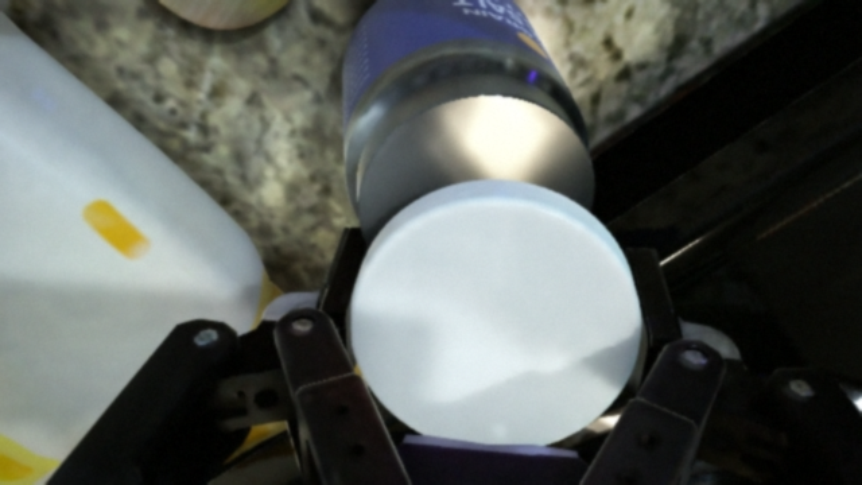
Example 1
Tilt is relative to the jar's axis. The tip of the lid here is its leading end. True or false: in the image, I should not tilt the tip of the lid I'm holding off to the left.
False

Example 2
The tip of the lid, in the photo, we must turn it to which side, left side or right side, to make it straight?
left

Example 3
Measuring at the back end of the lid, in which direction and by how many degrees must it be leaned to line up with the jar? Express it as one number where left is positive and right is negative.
-7°

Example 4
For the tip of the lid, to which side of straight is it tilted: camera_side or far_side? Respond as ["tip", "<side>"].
["tip", "far_side"]

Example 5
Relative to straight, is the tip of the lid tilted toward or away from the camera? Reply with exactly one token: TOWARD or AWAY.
AWAY

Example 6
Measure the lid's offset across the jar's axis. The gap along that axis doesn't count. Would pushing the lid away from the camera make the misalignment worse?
Yes

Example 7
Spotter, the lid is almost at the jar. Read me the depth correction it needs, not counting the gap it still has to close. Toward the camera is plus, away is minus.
+17.3 mm
